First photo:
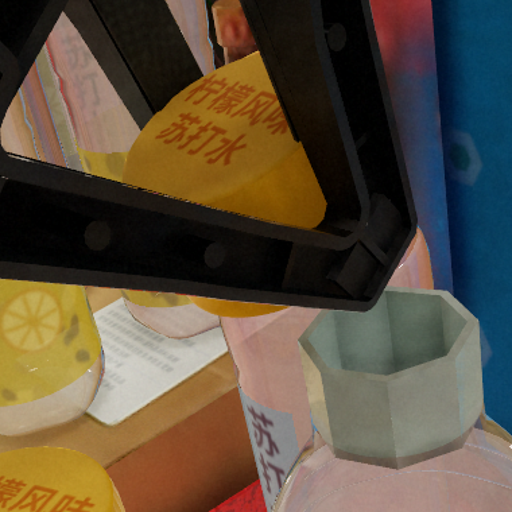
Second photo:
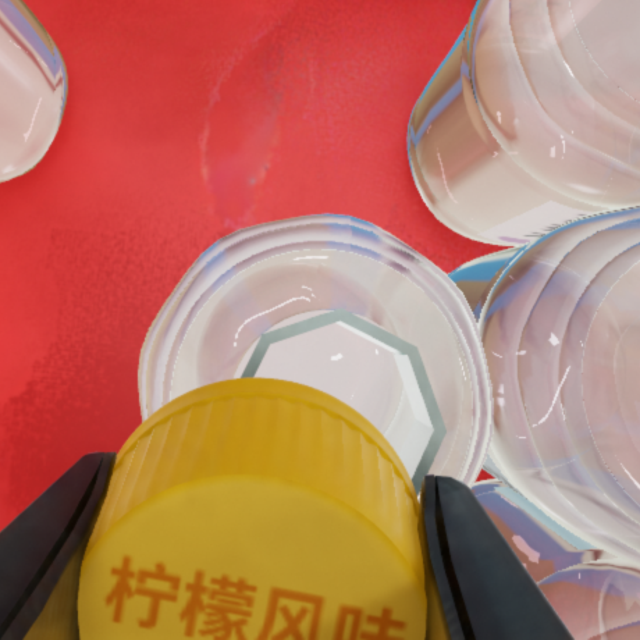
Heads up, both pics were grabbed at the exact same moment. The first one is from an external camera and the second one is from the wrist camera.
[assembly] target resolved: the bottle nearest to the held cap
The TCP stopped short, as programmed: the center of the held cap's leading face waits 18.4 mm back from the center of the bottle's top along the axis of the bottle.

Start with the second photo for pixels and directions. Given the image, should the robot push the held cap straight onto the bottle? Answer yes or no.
No. Swing the held cap's tail end 2 degrees right and 18 degrees up in the image, pivoting on its leading end. Shift the held cap 0.86 cm right and 0.87 cm up in the image. Then push it straight on.
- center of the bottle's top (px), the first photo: (386, 330)
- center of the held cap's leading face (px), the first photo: (281, 232)
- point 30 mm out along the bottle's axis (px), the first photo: (361, 134)
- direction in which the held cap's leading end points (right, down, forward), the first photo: [0.47, 0.60, 0.65]
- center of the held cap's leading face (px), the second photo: (258, 533)
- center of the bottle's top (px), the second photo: (335, 422)
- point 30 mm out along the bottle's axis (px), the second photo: (355, 453)
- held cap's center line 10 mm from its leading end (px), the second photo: (253, 593)
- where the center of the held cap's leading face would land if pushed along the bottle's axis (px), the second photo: (261, 501)
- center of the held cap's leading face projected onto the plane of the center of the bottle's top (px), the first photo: (302, 343)
